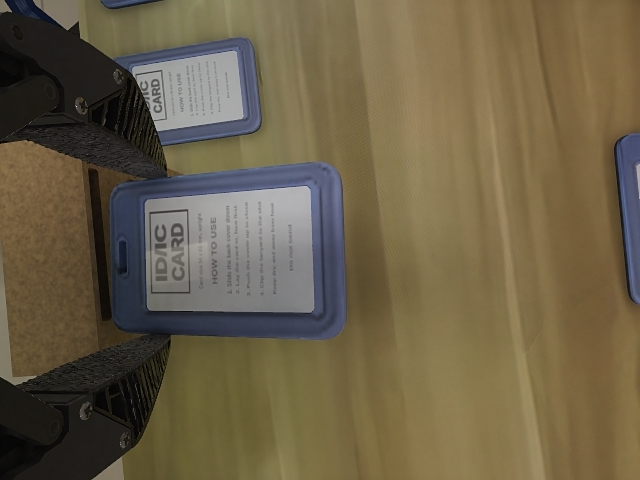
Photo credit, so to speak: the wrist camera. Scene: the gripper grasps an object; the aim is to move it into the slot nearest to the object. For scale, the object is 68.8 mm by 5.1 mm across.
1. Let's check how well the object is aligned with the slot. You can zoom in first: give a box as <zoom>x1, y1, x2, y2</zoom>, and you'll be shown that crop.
<zoom>50, 80, 410, 440</zoom>
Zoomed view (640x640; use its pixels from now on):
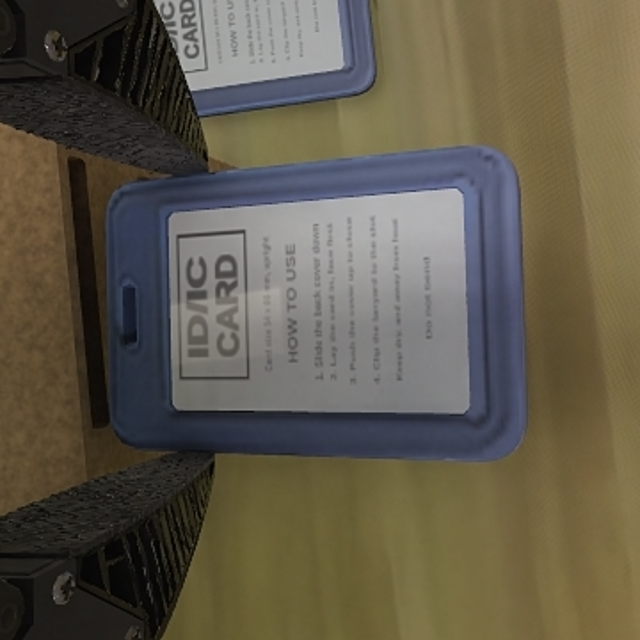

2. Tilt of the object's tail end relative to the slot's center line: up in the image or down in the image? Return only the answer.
Down

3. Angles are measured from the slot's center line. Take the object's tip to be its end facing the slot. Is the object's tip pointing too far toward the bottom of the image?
No

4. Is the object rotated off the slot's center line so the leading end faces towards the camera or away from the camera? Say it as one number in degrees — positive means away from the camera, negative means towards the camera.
12.5

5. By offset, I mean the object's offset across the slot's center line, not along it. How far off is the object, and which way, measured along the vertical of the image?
7 mm toward the bottom

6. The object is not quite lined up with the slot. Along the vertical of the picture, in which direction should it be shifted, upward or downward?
Upward

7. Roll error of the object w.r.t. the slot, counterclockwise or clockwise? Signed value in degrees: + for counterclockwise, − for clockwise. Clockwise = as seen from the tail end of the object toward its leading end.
-1.2
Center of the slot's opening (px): (88, 292)
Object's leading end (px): (112, 315)
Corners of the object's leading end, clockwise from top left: (102, 199), (117, 201), (122, 430), (107, 433)
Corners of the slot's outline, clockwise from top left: (67, 154), (85, 159), (109, 426), (92, 431)
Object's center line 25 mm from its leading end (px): (192, 312)
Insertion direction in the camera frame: [-0.99, 0.11, 0.10]
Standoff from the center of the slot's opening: 6 mm
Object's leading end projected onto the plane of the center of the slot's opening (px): (91, 317)
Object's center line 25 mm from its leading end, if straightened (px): (203, 305)
